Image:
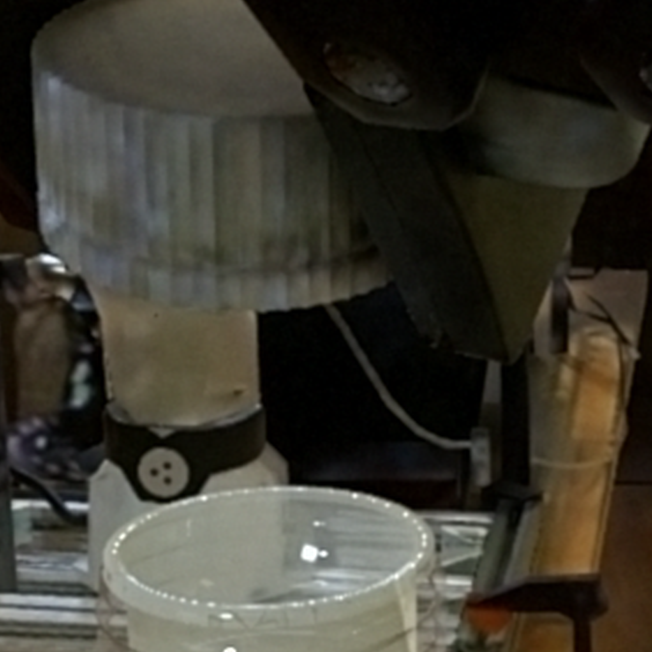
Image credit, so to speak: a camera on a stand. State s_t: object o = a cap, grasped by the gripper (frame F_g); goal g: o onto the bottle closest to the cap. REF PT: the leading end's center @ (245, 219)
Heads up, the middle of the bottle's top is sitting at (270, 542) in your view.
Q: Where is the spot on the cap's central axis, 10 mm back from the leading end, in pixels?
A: (242, 97)

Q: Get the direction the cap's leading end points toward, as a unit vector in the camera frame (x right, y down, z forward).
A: [-0.05, 0.88, 0.48]

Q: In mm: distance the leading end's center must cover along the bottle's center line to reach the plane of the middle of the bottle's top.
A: 24 mm

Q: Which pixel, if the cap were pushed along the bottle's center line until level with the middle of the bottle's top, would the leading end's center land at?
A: (253, 509)

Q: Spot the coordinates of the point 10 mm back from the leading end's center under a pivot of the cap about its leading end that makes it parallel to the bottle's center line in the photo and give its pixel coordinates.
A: (241, 88)

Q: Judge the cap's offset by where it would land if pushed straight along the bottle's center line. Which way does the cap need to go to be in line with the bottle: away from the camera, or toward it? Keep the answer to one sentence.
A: It needs to go toward the camera.

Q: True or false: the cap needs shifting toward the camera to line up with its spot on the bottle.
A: True

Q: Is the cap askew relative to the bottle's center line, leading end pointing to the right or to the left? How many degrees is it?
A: 1° left

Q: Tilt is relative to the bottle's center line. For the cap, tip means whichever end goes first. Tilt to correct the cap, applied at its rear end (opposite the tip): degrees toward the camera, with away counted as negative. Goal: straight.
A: -15°

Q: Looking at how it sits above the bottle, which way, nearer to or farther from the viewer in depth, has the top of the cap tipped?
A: Toward the viewer
